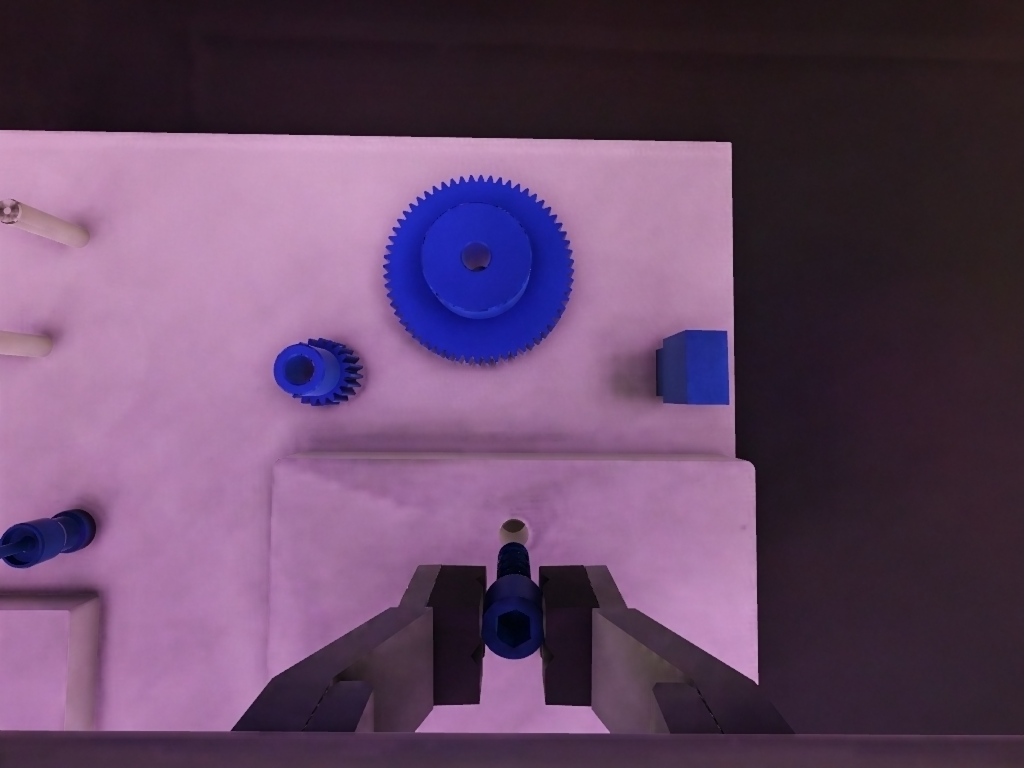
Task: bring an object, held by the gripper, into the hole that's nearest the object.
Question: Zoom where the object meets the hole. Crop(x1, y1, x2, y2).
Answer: crop(430, 480, 600, 650)
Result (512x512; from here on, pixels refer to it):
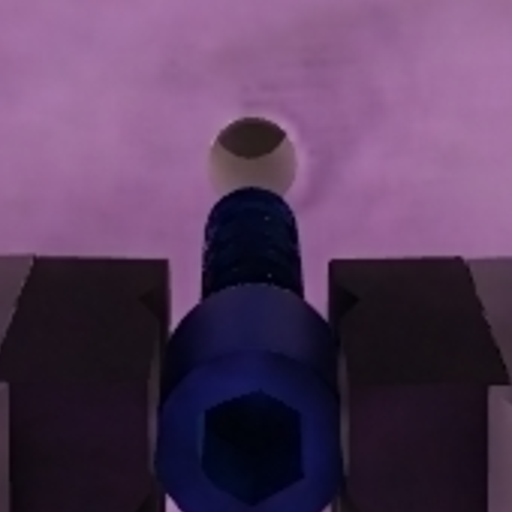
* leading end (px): (251, 229)
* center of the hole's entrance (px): (252, 162)
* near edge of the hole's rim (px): (250, 118)
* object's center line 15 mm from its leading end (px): (250, 331)
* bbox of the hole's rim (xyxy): [208, 118, 296, 206]
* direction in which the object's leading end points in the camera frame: [0.01, -0.04, 1.00]
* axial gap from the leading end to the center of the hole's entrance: 16 mm
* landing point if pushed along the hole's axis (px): (248, 161)
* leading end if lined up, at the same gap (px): (255, 231)
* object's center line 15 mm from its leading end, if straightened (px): (254, 316)
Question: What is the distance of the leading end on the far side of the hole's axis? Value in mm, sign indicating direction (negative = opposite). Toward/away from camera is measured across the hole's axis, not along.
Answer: 0
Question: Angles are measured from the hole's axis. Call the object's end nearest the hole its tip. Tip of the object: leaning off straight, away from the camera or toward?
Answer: Toward
